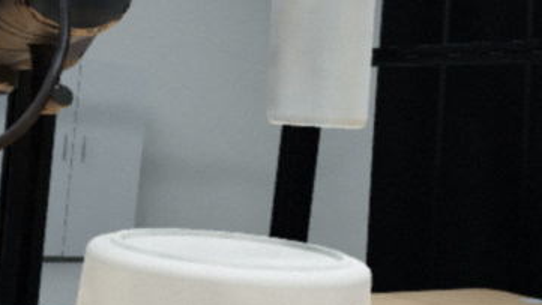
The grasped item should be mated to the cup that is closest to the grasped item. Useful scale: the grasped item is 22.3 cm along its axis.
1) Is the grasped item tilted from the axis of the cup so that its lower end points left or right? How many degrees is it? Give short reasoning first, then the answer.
Lower end at x=316, y=125
20 mm back along its center line: x=321, y=41
If it were straight, that would be at x=326, y=42
The difference has a component of 5.1 px left
At about 4.17 px/mm, that's 5.1 / 4.17 = 1.2 mm
Its tail end leans asin(1.2 / 20) = 3° that way, so its lower end points right
=> Right, 3°

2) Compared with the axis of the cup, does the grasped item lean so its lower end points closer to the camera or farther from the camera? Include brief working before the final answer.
Lower end at x=316, y=125
20 mm back along its center line: x=321, y=41
If it were straight, that would be at x=326, y=42
The difference has a component of 1.1 px closer to the camera
At about 0.72 px/mm, that's 1.1 / 0.72 = 1.5 mm
Its tail end leans asin(1.5 / 20) = 4° that way, so its lower end points farther from the camera
=> Farther

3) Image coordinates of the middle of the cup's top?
x=233, y=252

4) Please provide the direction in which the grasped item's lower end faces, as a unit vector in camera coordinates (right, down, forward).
[-0.06, 0.99, 0.14]

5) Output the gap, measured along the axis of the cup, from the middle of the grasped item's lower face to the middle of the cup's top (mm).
31.8 mm

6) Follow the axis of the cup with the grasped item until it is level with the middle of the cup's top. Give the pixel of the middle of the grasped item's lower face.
x=301, y=254

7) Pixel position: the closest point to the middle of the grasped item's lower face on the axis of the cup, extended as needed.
x=247, y=115
